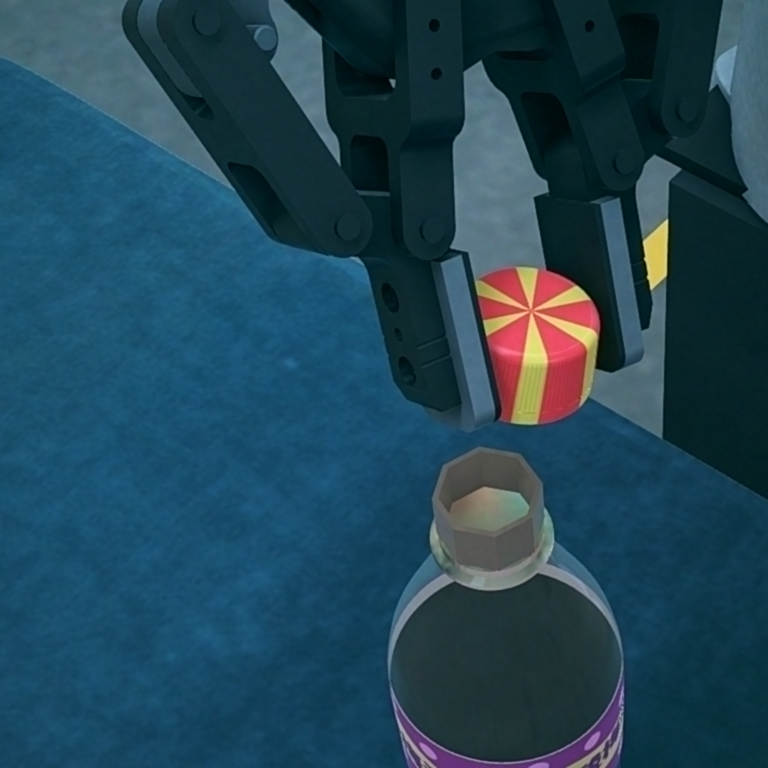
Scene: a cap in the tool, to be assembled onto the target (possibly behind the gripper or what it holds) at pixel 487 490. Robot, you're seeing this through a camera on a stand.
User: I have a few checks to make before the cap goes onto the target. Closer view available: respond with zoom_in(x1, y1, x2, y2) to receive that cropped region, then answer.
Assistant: zoom_in(320, 260, 660, 600)
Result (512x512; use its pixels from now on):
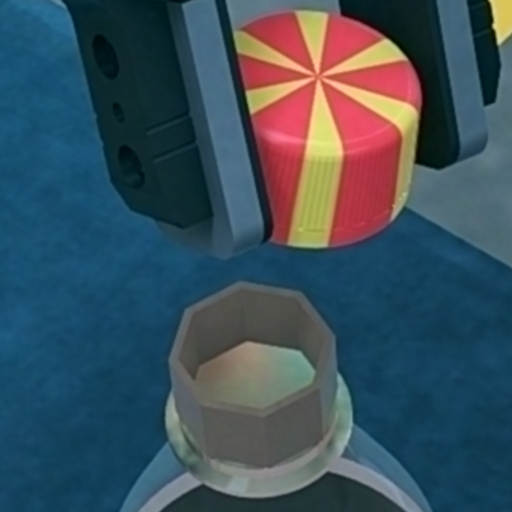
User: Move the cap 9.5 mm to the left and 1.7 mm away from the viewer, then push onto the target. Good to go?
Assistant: Not yet. Tilt the cap's top 11.1° to the left and 5.4° toward the viewer, pivoting on its leading end. Then make that move, and push it straight on.
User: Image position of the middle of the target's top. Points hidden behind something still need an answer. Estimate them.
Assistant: (251, 347)
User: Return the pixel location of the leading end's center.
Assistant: (299, 167)
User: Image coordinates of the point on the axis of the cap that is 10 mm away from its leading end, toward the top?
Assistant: (309, 118)
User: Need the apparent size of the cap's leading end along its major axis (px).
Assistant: 222
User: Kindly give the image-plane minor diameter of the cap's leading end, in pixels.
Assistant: 154
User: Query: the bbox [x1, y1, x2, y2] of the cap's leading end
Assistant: [189, 91, 409, 249]
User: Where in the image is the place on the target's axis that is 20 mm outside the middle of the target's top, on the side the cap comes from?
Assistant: (243, 271)
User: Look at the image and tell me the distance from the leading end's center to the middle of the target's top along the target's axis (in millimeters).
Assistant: 45.8
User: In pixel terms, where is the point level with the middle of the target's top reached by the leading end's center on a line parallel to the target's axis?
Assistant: (313, 351)
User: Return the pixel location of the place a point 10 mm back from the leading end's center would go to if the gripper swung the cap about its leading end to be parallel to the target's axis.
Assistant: (296, 123)
